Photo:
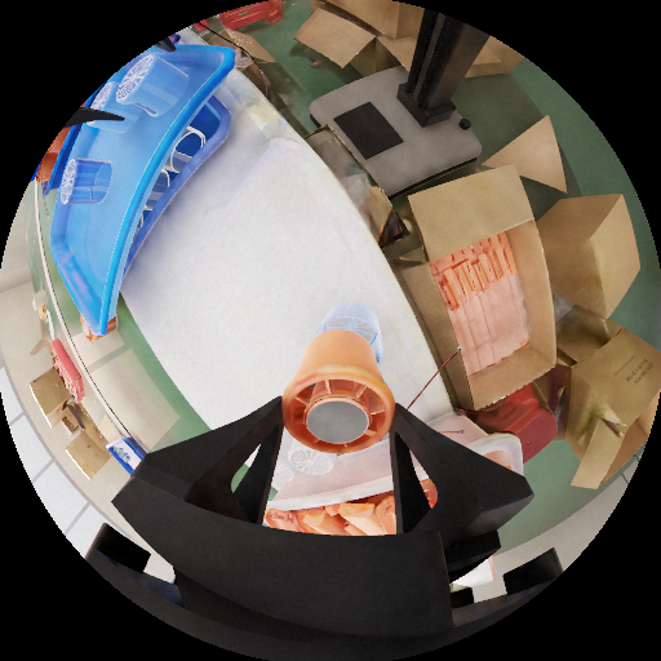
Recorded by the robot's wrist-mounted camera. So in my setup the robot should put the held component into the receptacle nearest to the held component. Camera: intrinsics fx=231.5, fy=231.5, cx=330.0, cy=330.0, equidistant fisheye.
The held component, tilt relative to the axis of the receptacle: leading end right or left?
left
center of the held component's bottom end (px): (339,362)
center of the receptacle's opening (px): (346,350)
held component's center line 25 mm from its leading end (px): (338,383)
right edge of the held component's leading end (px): (373,367)
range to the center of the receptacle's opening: 17.7 cm
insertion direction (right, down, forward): [0.14, -0.35, 0.93]
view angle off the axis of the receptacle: 26 deg
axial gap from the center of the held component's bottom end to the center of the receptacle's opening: 19.8 mm
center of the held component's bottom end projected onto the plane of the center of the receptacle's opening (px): (341,350)
